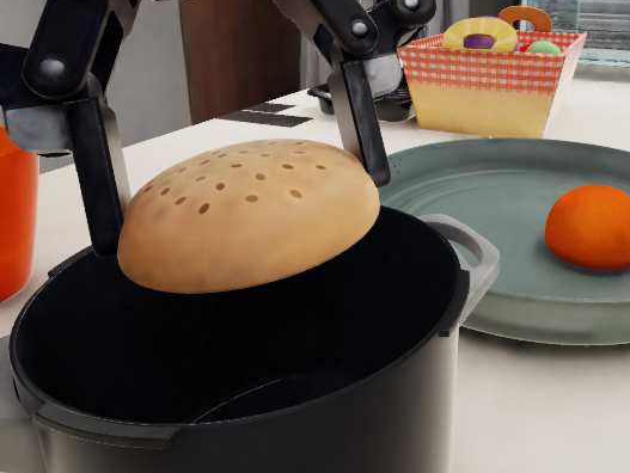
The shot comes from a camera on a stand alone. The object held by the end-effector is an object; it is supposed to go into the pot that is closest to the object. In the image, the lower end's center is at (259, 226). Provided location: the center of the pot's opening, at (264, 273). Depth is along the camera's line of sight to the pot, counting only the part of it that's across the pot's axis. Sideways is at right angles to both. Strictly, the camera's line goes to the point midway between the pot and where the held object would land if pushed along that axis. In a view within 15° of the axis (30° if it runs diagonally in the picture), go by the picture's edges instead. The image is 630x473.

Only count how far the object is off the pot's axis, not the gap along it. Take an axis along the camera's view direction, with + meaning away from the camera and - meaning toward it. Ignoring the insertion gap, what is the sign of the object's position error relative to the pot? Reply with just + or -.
-

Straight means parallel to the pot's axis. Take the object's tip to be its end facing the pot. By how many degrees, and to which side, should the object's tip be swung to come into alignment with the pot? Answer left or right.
5 degrees, left

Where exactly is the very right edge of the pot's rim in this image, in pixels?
(445, 245)

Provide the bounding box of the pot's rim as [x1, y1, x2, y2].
[17, 200, 455, 422]

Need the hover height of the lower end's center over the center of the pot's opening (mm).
15.1

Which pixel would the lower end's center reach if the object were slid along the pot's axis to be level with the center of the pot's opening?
(263, 275)

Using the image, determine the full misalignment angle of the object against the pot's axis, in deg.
5
